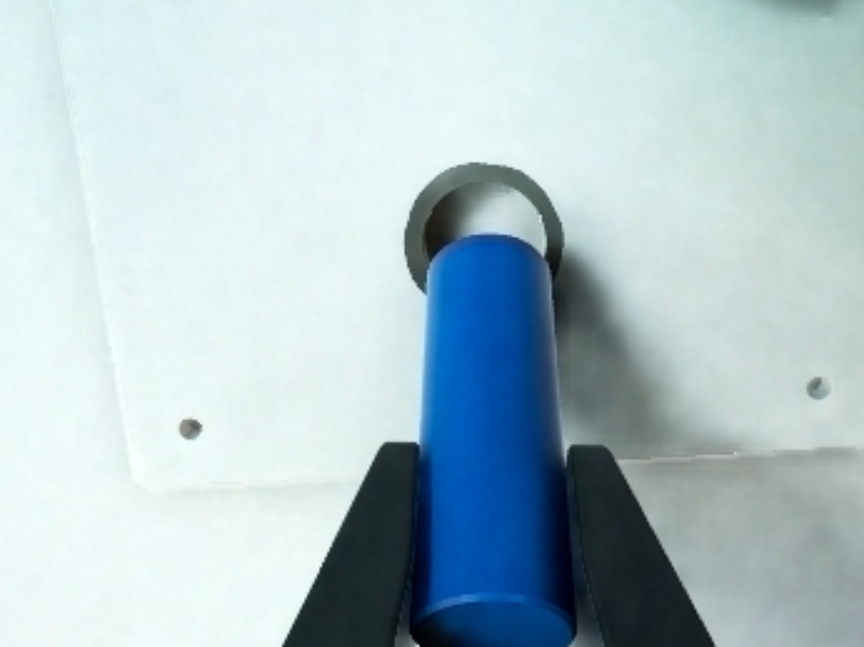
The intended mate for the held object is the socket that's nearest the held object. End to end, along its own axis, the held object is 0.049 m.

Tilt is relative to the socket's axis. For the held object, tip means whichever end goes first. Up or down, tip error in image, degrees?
Up 34.6°
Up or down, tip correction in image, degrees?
Down 34.6°
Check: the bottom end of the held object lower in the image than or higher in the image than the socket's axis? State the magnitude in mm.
lower, 3.3 mm
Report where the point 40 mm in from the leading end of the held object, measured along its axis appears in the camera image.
[492, 549]
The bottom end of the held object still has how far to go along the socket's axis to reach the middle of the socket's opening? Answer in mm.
Can't tell exactly from nearly end-on: roughly 0 to 11 mm. A side view would help.
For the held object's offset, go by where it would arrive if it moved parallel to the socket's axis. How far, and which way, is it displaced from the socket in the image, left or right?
0.7 mm right
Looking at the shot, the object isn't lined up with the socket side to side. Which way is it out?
Right
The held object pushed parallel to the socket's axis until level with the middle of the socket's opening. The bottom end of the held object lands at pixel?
[488, 268]
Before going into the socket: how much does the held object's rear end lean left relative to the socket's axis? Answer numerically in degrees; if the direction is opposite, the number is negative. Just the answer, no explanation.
-0.9
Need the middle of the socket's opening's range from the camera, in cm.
12.9 cm
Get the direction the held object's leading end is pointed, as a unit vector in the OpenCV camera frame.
[0.03, -0.74, 0.67]
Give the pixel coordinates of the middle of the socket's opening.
[483, 244]
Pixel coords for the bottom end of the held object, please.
[488, 277]
